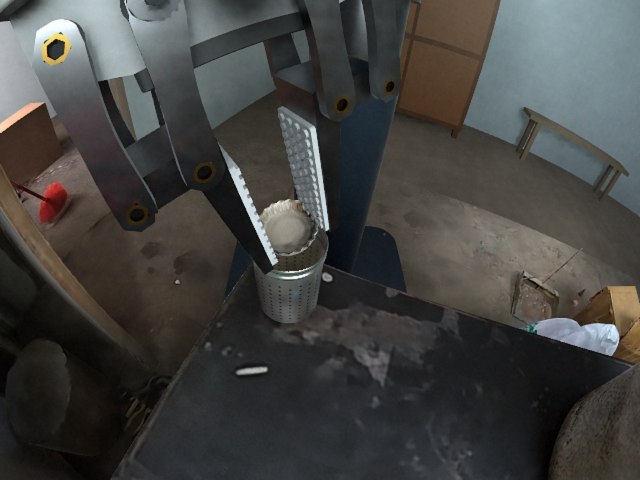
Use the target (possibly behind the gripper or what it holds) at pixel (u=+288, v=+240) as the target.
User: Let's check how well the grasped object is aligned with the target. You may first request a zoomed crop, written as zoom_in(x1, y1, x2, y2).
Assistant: zoom_in(190, 140, 350, 300)
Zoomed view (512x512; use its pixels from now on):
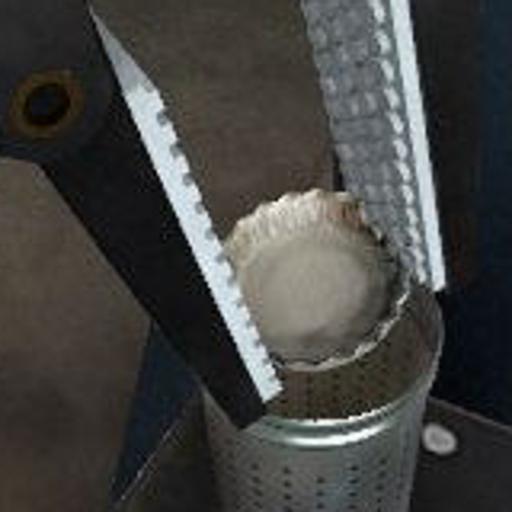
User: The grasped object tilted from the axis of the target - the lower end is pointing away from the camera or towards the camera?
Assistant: Away
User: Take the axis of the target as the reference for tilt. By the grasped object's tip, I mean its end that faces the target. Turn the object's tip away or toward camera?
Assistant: toward
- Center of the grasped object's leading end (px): (315, 295)
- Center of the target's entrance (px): (315, 321)
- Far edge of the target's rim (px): (316, 236)
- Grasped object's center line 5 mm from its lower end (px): (310, 275)
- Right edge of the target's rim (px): (439, 322)
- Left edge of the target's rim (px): (190, 319)
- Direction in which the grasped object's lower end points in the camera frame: [0.06, 0.51, 0.86]
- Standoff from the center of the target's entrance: 6 mm
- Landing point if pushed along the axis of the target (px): (315, 321)
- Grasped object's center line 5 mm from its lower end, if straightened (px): (316, 270)
